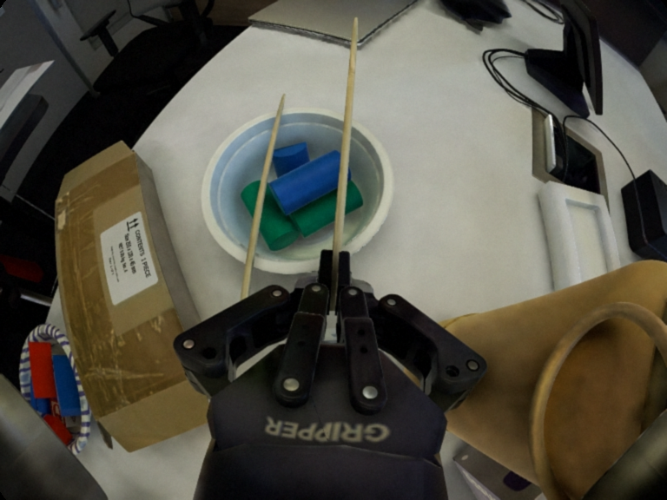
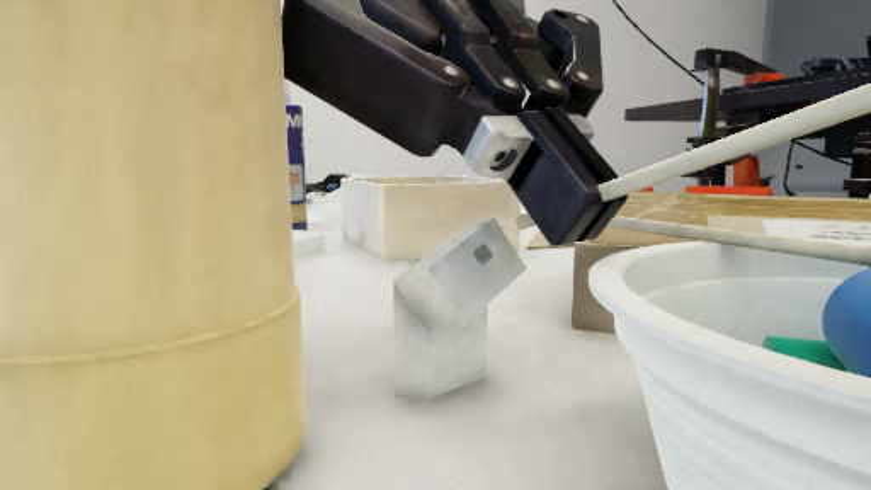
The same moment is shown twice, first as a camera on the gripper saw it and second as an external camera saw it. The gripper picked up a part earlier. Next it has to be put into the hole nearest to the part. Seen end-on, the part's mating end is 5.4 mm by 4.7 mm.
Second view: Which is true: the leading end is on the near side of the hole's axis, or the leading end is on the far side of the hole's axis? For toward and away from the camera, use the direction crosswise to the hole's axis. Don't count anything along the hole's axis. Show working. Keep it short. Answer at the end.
The second view: leading end at [521, 221], hole at [483, 254]
The first view: leading end at [331, 310], hole at [336, 335]
Let g be the gap along the axis, d the offset away from the second view's camera, and s the offset downward in the second view
s ≈ -5.8 mm
In the second view it looks 15.4 mm out along the axis: 0.59 g + 0.81 d + 0.02 s = 15.4
In the first view it looks 15.2 mm out along the axis: 0.95 g - 0.07 d + 0.31 s = 15.2
Solving: g = 18.3 mm, d = 5.8 mm
Answer: far side
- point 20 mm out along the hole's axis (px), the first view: [339, 305]
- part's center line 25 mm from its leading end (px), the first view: [335, 270]
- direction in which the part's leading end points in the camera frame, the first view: [-0.08, 1.00, 0.01]
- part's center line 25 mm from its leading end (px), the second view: [575, 202]
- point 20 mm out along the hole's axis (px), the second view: [518, 242]
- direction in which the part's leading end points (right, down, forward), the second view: [-0.49, 0.19, 0.85]
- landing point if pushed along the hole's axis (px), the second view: [489, 234]
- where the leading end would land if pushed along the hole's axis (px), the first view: [329, 338]
